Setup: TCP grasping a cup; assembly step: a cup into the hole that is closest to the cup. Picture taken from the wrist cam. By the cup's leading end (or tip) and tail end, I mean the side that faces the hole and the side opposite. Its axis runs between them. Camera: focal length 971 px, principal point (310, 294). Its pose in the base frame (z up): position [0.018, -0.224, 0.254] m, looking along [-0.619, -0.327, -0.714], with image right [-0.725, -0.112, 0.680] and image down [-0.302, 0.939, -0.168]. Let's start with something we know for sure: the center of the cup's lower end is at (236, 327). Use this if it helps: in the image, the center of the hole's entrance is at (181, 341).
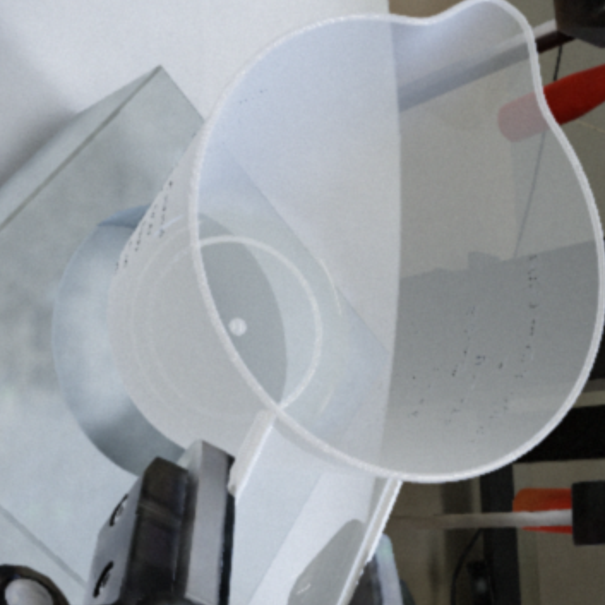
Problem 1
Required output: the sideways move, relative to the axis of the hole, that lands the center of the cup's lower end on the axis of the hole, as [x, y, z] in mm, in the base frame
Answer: [0.3, 0.5, 0.0]

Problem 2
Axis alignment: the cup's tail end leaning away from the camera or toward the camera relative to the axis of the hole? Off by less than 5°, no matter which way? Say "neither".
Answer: Toward

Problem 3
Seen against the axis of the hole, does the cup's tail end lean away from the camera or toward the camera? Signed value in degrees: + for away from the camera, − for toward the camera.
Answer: -16

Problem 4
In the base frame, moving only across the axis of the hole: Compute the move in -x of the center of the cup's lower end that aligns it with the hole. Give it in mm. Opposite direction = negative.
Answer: 0

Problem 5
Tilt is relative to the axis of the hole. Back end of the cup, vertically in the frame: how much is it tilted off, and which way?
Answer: 5°, up

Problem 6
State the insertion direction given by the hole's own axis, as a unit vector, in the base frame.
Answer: [0.00, 0.00, -1.00]

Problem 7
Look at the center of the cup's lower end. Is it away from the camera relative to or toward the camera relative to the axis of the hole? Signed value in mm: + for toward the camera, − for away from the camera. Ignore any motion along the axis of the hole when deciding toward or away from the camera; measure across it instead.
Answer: 0
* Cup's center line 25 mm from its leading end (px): (277, 307)
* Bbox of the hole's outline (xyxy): [52, 204, 286, 484]
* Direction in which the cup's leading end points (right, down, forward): [-0.43, 0.21, 0.88]
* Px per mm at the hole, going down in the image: 3.8
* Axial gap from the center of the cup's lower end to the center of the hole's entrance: 23 mm
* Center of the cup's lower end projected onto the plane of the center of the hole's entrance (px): (182, 339)
